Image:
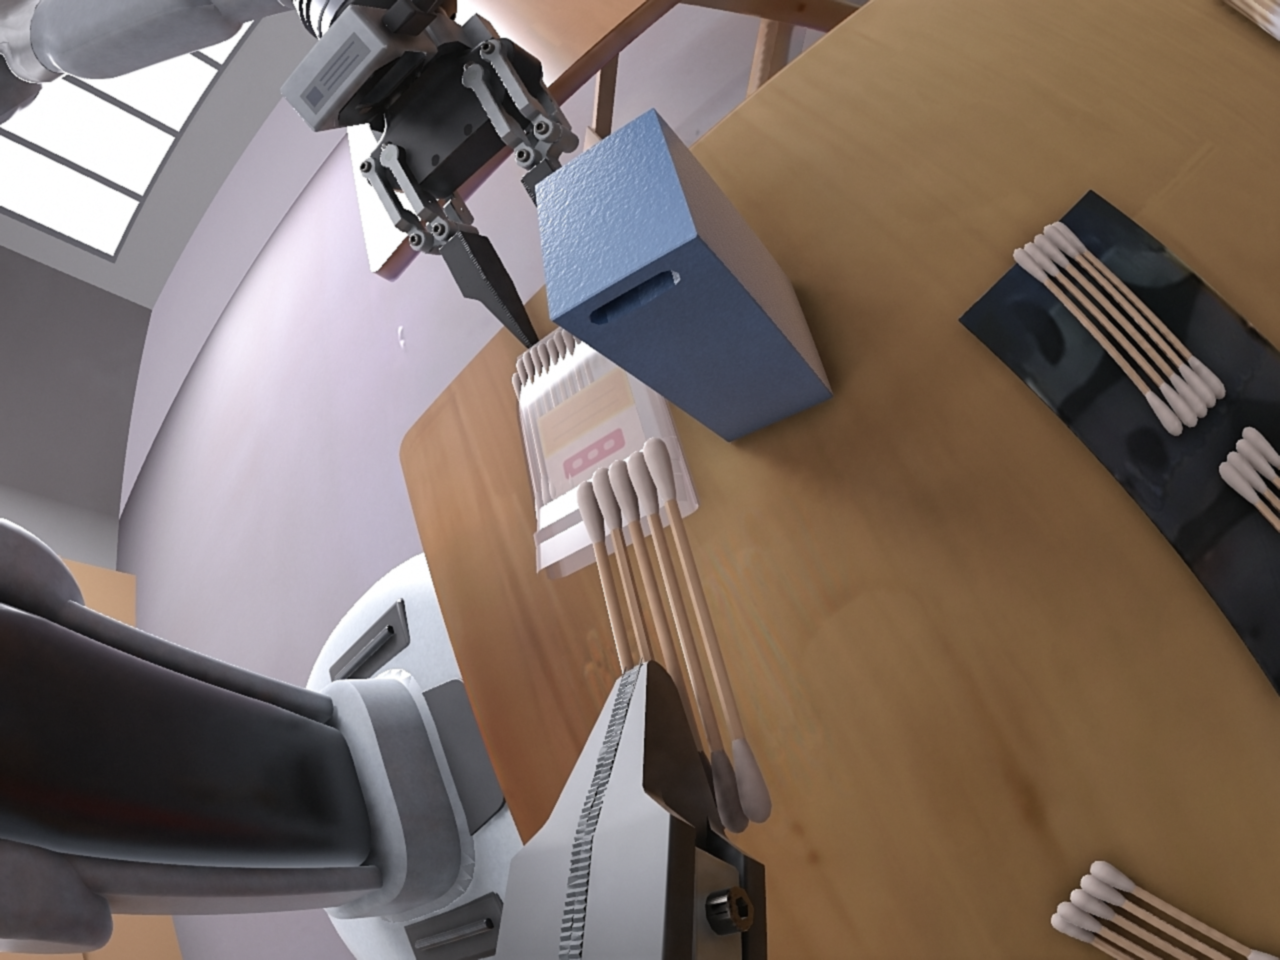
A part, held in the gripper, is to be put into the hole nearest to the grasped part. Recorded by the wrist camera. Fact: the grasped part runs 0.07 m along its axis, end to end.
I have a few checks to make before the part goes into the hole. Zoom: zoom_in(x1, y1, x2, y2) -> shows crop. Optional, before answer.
zoom_in(280, 170, 1070, 960)
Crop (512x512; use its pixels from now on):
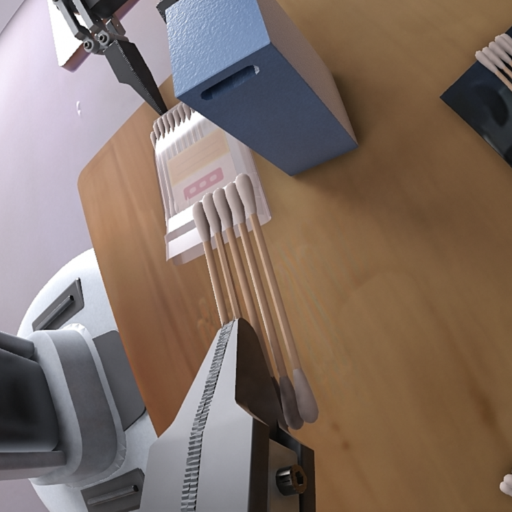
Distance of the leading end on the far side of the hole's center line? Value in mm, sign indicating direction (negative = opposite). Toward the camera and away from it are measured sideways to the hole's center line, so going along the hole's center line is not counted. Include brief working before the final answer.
Leading end at (219, 187), hole at (229, 83)
Gap along the axis ≈ 32.0 mm
Pushed straight in, it lands at (204, 101)
Its miss has a component of 13.1 px further from the camera
Scale that way ≈ 1.92 px/mm
Offset = 13.1 / 1.92 = 6.8 mm
=> 6.8
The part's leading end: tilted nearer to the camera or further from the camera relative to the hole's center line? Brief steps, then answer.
If it were straight, the part would be seen about 64° from end-on
It's seen about 59° from end-on
Its rear end leans 64 - 59 = 5° nearer to the camera, so its leading end points further from the camera
=> further
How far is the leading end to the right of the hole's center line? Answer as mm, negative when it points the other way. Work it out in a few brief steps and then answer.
Leading end at (219, 187), hole at (229, 83)
Gap along the axis ≈ 32.0 mm
Pushed straight in, it lands at (204, 101)
Its miss has a component of 27.8 px to the left
Scale that way ≈ 3.09 px/mm
Offset = 27.8 / 3.09 = 9.0 mm
=> -9.0
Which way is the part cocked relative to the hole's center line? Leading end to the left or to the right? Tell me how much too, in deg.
left, 4 degrees
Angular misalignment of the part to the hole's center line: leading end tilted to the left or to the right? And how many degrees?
left, 4 degrees
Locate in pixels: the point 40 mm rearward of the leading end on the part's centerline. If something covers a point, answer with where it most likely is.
(253, 318)
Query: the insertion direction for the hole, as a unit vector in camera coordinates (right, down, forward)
[-0.17, -0.90, 0.41]
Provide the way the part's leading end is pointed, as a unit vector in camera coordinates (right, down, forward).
[-0.23, -0.84, 0.48]
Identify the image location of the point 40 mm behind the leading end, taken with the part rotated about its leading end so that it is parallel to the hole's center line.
(243, 323)
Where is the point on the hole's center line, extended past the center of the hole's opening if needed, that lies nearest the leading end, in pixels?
(248, 170)
